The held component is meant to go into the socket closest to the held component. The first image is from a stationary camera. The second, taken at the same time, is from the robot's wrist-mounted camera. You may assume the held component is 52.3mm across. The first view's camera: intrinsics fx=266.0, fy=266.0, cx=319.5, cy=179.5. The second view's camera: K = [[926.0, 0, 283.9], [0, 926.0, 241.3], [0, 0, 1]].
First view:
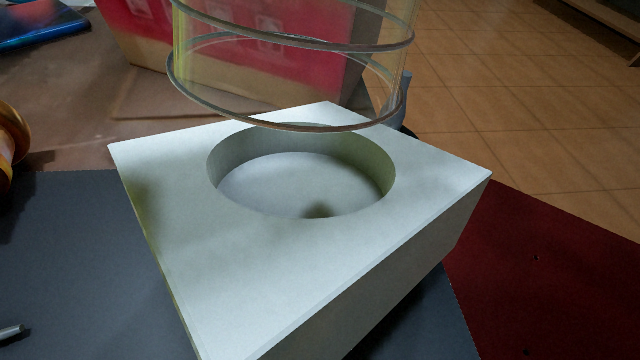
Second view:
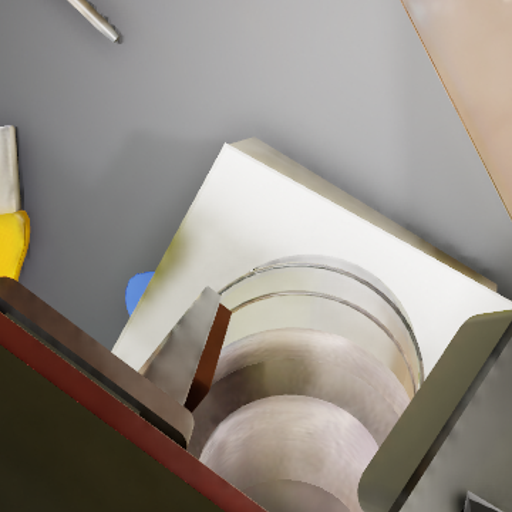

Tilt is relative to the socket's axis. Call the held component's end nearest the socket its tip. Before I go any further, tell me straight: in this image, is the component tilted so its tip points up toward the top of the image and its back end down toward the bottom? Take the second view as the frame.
Yes
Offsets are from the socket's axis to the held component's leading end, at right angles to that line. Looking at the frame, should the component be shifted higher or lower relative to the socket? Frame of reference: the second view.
Lower
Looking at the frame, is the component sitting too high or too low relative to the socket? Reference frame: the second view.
Too high
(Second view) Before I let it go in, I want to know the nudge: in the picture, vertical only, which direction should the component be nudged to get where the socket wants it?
Down
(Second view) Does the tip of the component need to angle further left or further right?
Further left
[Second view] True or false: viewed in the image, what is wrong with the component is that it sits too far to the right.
False
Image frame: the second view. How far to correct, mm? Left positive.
-4 mm
